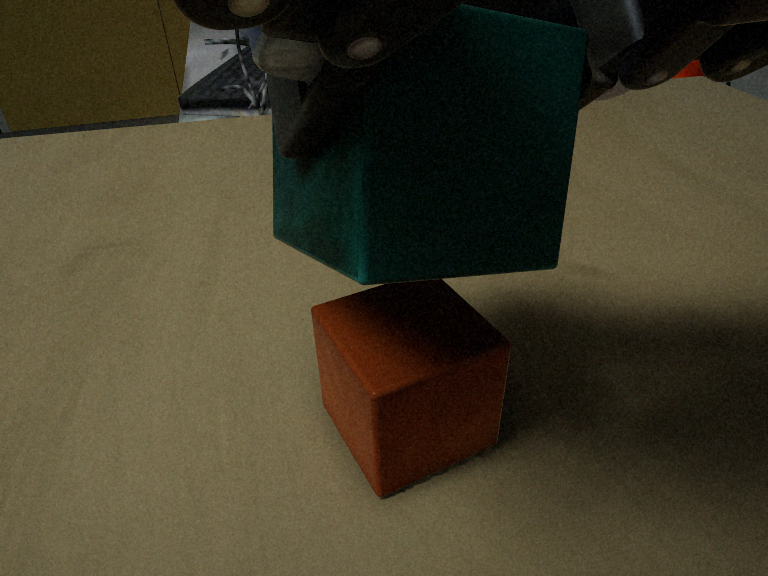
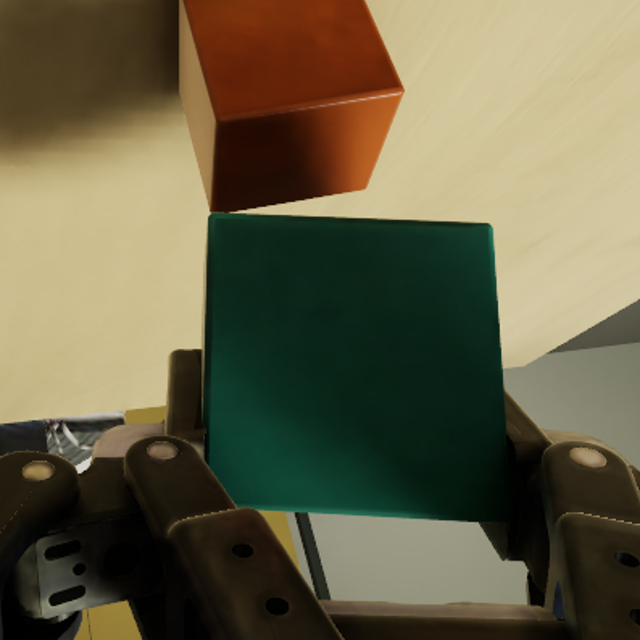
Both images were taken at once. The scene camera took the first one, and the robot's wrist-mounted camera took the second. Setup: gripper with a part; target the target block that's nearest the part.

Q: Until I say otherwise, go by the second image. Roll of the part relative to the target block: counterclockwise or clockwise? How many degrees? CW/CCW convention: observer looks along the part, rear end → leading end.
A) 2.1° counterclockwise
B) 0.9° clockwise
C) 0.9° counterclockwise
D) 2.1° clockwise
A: A
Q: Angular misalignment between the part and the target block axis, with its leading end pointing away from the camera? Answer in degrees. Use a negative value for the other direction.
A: -11.4
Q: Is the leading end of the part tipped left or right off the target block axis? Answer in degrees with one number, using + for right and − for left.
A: 17.2
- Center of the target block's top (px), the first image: [406, 322]
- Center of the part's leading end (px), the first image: [406, 253]
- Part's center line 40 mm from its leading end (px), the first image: [419, 76]
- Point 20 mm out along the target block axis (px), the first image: [406, 257]
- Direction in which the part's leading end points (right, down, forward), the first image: [-0.06, 0.96, 0.26]
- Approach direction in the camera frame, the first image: [0.02, 0.82, 0.57]
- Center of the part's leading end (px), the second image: [327, 244]
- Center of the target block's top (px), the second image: [300, 160]
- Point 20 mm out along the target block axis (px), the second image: [326, 239]
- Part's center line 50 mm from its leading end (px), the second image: [327, 499]
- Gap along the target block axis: 21.1 mm
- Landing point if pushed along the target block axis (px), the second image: [299, 160]
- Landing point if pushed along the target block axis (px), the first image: [406, 322]
